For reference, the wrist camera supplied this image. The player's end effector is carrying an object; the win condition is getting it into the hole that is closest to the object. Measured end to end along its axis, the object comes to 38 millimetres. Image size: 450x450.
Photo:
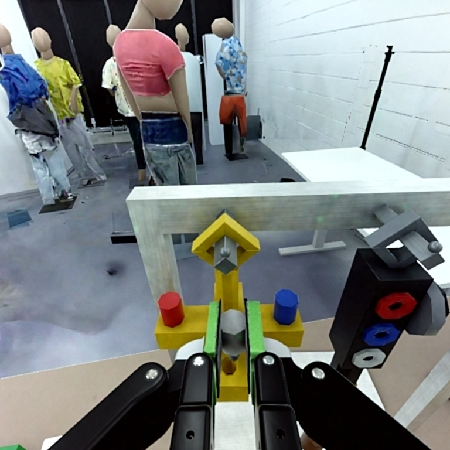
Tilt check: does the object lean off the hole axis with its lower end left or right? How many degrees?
0.6 deg right
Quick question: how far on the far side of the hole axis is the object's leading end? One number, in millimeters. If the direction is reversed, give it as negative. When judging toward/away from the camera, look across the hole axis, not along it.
2.7
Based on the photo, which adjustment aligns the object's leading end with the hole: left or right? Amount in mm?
3.3 mm left
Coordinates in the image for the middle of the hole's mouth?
(229,366)
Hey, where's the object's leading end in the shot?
(234,359)
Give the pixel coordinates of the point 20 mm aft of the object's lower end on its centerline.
(233,340)
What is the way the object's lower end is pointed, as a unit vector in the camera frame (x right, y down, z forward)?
[0.04, 0.84, 0.53]
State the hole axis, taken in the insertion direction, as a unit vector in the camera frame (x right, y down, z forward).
[0.03, 0.84, 0.55]
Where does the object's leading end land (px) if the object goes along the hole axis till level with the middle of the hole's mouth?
(234,361)
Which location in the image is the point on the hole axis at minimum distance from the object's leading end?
(229,363)
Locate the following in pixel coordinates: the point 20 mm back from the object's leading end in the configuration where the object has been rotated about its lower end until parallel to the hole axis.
(233,340)
